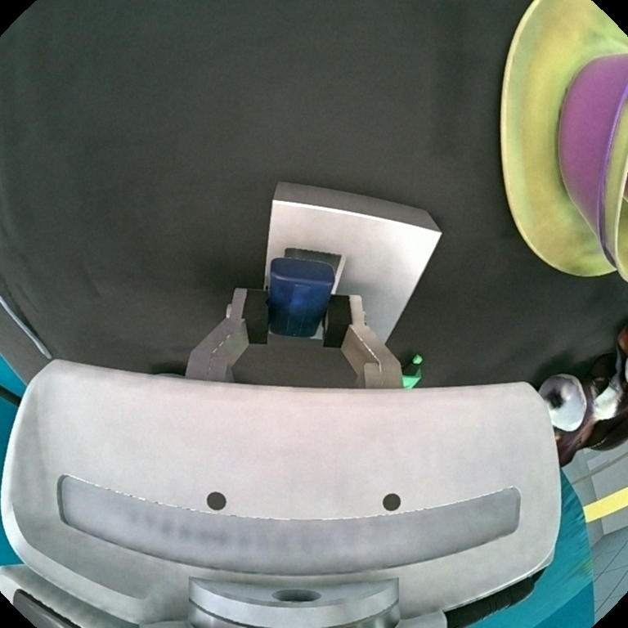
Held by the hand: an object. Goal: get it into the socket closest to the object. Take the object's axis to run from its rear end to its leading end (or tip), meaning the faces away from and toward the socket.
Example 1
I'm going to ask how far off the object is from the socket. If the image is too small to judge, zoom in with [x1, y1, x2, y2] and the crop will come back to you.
[220, 210, 380, 370]
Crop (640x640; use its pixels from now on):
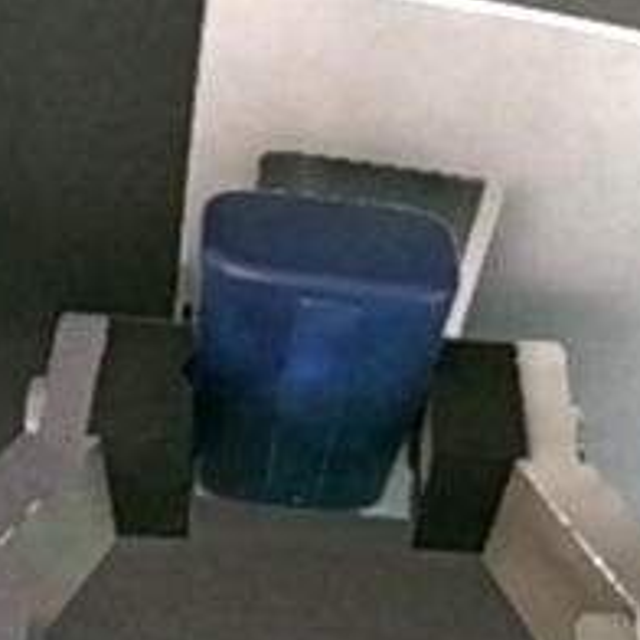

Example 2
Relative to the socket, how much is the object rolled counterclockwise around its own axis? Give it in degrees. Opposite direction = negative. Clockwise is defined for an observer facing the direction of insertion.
0.7

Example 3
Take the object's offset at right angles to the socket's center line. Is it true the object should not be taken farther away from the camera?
No

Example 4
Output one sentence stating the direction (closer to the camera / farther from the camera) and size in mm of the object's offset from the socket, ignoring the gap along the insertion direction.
The object is 3 mm closer to the camera.

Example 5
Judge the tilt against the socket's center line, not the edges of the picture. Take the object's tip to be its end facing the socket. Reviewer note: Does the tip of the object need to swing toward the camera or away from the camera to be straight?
The tip needs to swing 5.4° away from the camera.

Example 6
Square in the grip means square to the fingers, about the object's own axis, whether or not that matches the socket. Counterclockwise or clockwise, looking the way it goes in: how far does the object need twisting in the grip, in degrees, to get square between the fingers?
counterclockwise, 3.4 degrees
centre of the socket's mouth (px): (354, 305)
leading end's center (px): (307, 321)
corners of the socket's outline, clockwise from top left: (260, 147), (506, 182), (430, 434), (226, 410)
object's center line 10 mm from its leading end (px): (304, 391)
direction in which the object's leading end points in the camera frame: [0.00, -0.78, 0.63]
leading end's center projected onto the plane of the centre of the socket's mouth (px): (310, 281)
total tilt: 5.4°
